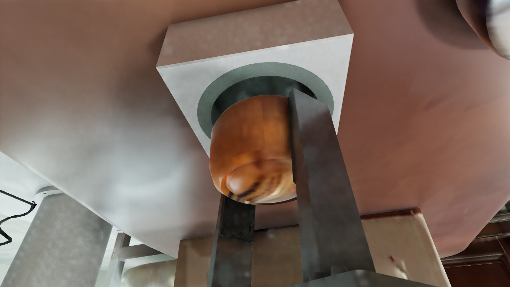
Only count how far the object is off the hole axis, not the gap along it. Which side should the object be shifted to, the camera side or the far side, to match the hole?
The camera side, 5.3 mm.
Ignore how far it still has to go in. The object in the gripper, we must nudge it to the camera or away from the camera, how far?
To the camera, 5.3 mm.
